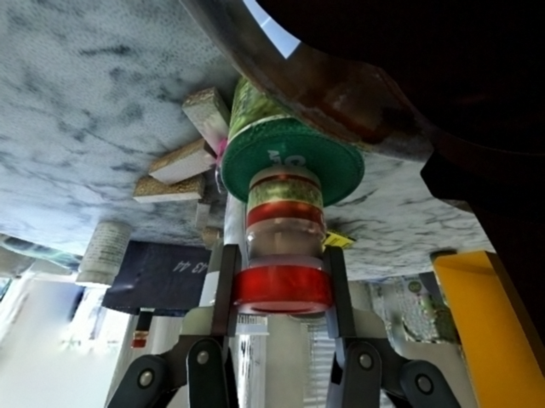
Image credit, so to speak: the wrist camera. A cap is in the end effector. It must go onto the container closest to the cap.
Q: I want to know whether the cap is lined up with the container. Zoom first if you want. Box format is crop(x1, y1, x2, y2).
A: crop(200, 200, 350, 350)
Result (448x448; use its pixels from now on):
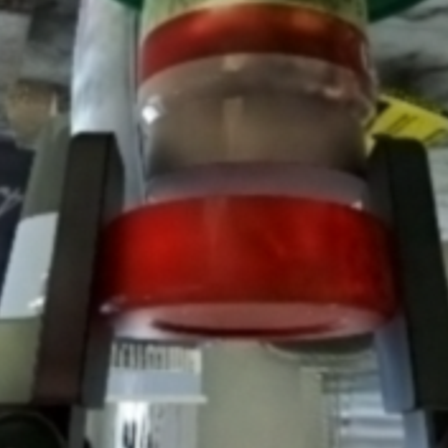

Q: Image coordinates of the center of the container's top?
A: (256, 193)

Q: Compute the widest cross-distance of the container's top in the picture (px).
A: 226 px

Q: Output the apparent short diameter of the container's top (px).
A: 57 px

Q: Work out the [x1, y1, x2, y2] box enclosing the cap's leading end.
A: [106, 193, 386, 262]

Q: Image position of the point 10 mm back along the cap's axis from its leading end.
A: (246, 301)

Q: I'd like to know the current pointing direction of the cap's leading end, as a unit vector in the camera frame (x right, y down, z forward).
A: [0.01, -0.85, 0.52]

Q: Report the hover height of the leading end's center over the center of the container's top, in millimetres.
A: 9 mm

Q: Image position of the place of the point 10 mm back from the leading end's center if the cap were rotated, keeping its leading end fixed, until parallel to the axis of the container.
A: (245, 301)

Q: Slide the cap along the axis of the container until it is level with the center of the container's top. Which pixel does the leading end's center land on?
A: (245, 177)

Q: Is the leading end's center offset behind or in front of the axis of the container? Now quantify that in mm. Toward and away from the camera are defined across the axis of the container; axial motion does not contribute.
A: In front, 10 mm

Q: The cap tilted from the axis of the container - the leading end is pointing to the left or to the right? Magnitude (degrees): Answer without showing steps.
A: Left, 1°
